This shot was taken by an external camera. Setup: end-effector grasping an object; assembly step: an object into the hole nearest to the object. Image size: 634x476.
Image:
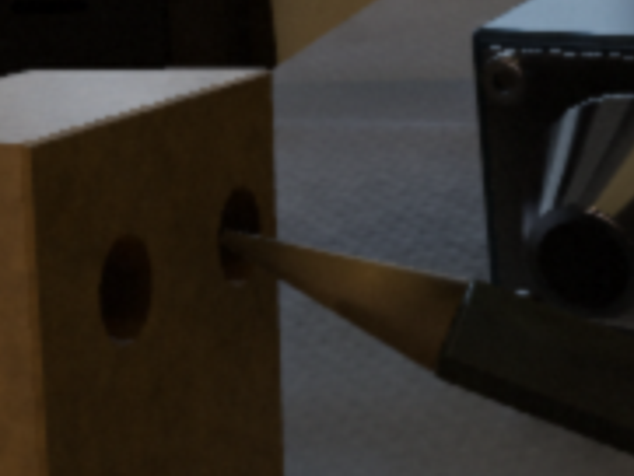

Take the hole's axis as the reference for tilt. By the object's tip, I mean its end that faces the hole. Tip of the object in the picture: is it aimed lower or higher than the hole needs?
higher

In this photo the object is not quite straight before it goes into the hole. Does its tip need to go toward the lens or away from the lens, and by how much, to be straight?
Away from the lens, 17°

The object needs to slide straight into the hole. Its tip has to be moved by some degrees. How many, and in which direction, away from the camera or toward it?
17 degrees, away from the camera.

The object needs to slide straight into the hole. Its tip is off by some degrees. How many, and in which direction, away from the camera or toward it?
17 degrees, toward the camera.

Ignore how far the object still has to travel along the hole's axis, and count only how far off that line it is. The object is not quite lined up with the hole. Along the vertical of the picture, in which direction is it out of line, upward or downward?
Upward

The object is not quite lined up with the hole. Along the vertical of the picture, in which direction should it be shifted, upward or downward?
Downward

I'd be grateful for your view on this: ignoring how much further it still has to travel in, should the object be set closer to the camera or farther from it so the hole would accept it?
closer

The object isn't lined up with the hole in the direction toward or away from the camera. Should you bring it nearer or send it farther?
Nearer
